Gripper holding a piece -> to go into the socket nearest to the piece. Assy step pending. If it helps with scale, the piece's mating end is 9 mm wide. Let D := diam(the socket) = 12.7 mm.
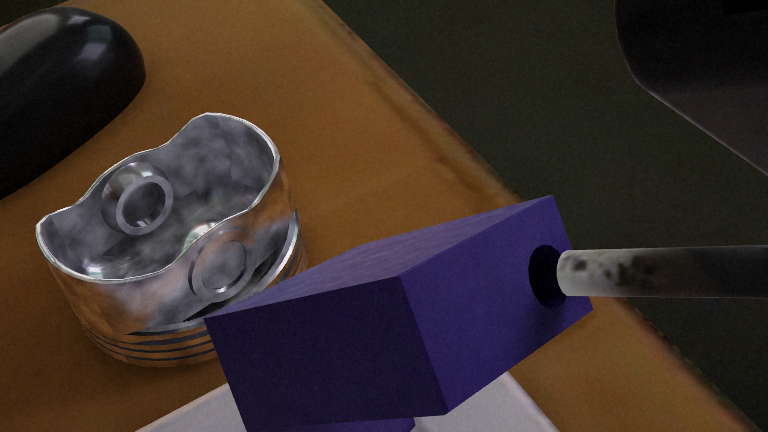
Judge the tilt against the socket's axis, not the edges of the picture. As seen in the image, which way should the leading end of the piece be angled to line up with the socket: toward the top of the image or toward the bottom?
bottom

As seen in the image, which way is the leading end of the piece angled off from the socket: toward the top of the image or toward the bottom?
top

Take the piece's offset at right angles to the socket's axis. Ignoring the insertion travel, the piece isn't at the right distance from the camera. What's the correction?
Bring it closer to the camera.

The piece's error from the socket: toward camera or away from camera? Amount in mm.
Away from camera, 2 mm.

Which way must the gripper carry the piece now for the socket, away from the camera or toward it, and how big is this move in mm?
Toward the camera, 2 mm.
